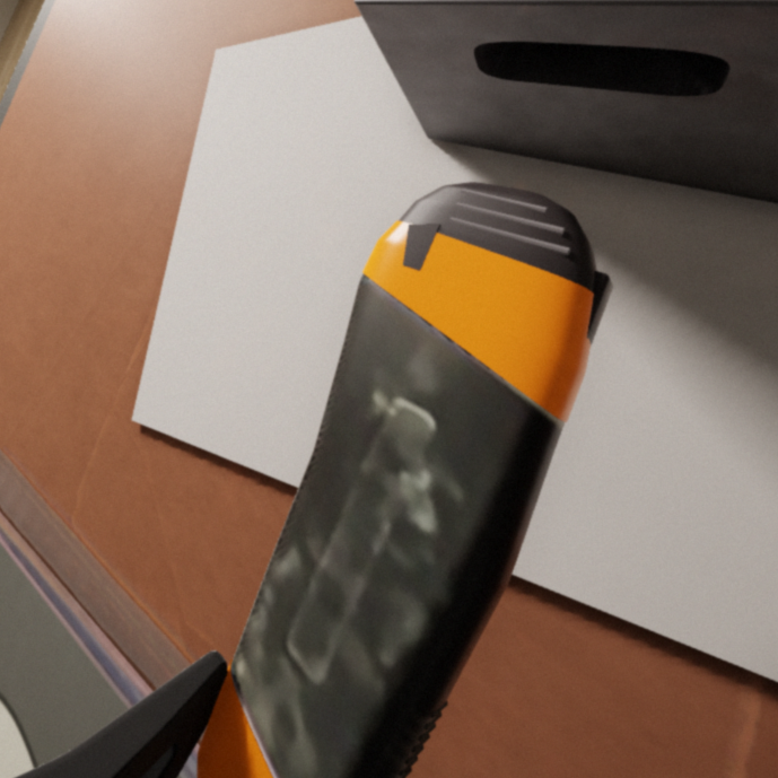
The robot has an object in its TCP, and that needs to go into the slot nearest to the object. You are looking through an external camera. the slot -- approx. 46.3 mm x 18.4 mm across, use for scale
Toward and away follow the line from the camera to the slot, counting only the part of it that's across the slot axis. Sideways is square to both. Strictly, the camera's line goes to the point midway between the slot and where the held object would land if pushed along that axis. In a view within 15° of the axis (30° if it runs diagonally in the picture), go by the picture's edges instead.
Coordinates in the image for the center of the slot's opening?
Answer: (583, 67)
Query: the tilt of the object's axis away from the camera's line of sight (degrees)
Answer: 72
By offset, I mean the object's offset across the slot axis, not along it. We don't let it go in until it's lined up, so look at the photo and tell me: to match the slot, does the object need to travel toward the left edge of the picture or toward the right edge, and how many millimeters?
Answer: Toward the right edge, 3.7 mm
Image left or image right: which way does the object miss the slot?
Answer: Image left
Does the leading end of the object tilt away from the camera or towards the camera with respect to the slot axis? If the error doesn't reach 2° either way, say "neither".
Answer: neither
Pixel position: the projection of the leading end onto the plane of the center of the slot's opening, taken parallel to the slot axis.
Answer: (567, 56)
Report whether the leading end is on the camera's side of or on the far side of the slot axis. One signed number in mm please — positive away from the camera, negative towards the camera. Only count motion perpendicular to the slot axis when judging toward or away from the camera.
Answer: -3.4
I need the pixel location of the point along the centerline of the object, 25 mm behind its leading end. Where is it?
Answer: (466, 299)
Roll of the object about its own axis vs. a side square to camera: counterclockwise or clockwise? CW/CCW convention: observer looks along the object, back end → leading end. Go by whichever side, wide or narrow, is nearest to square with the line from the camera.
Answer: Counterclockwise
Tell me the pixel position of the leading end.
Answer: (508, 196)
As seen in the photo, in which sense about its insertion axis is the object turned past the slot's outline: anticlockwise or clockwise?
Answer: anticlockwise
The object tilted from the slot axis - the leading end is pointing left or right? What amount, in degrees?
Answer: 1° left
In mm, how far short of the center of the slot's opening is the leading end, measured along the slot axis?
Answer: 35.1 mm
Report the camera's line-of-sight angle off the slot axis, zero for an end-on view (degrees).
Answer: 60
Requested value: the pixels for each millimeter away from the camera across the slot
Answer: 2.5
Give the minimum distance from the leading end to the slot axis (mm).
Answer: 5.0
